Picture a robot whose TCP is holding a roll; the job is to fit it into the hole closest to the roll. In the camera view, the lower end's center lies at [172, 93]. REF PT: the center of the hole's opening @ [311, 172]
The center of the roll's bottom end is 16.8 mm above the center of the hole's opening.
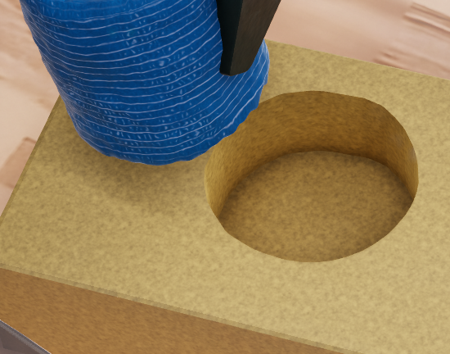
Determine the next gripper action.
Swing the roll's top 8.3 degrees right and 6.7 degrees closer to the camera, pivoting on its lower end. Shift the roll 30.5 mm right and 16.4 mm closer to the camera. Then guide it straight in.
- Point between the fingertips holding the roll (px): [140, 55]
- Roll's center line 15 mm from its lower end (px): [155, 49]
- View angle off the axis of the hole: 36.3 degrees
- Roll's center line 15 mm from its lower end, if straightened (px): [165, 53]
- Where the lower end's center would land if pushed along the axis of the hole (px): [179, 135]
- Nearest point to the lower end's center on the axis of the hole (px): [307, 130]
